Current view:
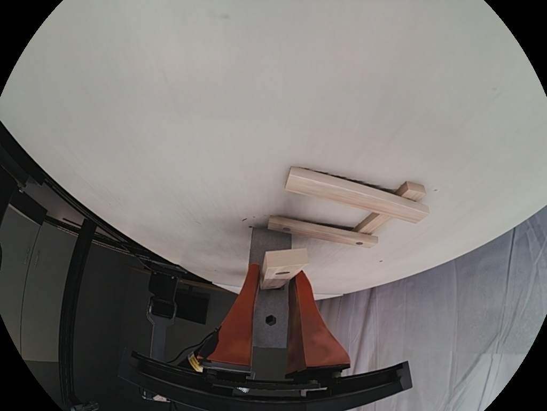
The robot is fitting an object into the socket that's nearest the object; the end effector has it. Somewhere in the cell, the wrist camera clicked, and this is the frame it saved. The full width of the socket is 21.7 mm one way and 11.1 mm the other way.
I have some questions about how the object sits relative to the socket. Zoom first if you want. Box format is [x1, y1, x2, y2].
[230, 230, 330, 330]
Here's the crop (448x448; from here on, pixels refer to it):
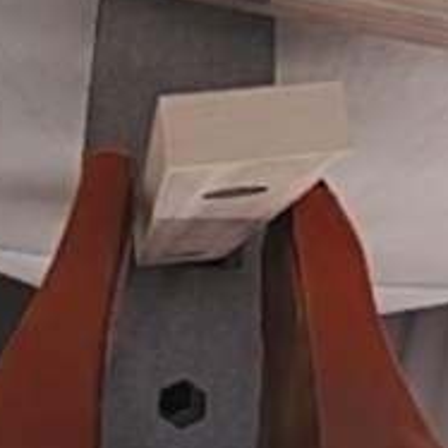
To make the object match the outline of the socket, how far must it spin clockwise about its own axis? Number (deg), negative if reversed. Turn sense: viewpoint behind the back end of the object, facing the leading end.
10
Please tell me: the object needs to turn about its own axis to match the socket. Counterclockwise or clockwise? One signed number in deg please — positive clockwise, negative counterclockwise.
10
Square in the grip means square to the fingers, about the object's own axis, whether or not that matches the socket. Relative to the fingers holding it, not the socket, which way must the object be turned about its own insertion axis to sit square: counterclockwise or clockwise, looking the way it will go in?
Clockwise
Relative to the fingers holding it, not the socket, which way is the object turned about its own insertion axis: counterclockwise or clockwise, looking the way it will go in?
Counterclockwise
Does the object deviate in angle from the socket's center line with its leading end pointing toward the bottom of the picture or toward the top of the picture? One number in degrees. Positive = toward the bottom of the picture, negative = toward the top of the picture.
1
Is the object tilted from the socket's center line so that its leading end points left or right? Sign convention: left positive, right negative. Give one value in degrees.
-1
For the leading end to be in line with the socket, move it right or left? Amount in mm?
3.7 mm right
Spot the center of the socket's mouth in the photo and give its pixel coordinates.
x=193, y=240
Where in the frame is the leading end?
x=177, y=245
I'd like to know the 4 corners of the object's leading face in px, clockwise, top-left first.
x=133, y=231, x=218, y=223, x=222, y=258, x=136, y=266
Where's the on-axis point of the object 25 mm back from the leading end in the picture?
x=186, y=231
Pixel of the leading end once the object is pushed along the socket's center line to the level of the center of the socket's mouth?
x=176, y=246
